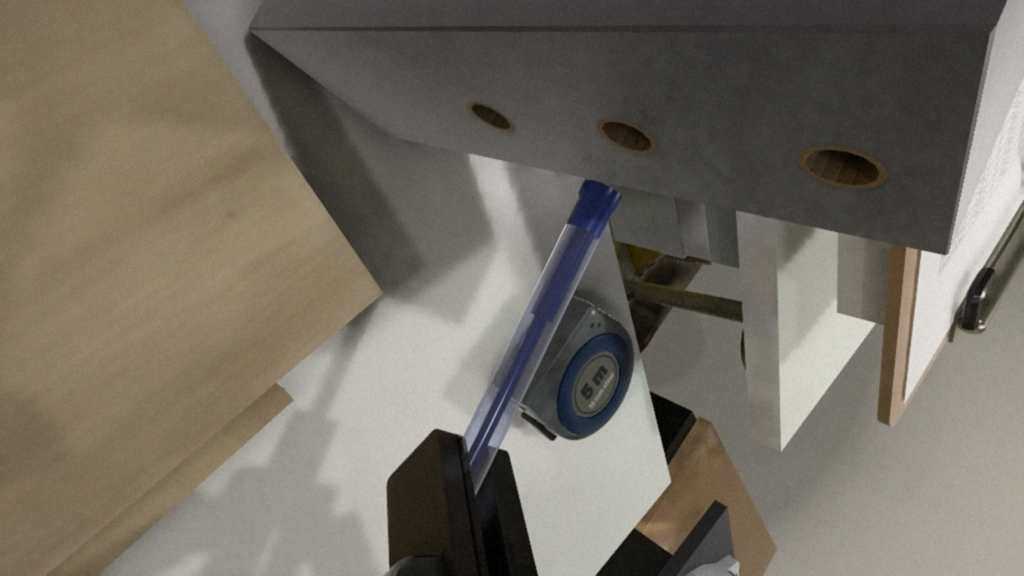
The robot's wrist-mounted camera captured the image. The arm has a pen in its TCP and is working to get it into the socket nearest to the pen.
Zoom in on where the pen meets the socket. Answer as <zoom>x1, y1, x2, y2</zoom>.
<zoom>510, 50, 810, 350</zoom>
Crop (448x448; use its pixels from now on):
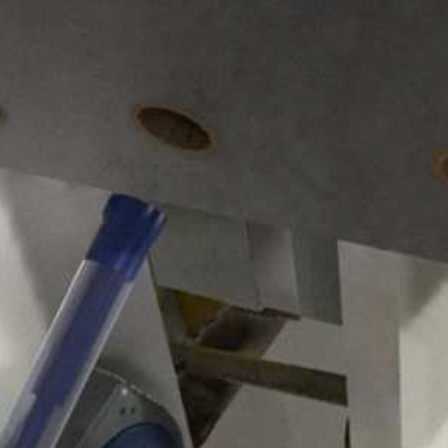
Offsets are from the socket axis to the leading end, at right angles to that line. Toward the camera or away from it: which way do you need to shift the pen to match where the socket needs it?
Toward
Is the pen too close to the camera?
No.
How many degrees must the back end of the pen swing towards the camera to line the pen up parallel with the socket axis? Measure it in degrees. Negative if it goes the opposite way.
4
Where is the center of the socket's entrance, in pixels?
(174, 129)
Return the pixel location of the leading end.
(139, 207)
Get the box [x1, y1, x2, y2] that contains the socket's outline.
[138, 107, 210, 150]
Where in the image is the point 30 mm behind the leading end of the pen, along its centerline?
(46, 399)
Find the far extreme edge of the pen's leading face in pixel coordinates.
(136, 214)
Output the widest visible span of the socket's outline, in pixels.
78 px
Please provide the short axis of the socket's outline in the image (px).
32 px
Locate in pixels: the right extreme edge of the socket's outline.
(210, 145)
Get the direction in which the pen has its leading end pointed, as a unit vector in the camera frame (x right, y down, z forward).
[0.43, -0.90, -0.01]
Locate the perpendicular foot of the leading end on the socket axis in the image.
(141, 196)
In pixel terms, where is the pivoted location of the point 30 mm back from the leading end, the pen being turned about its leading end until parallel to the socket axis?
(47, 399)
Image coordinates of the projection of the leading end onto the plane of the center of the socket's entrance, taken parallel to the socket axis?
(170, 142)
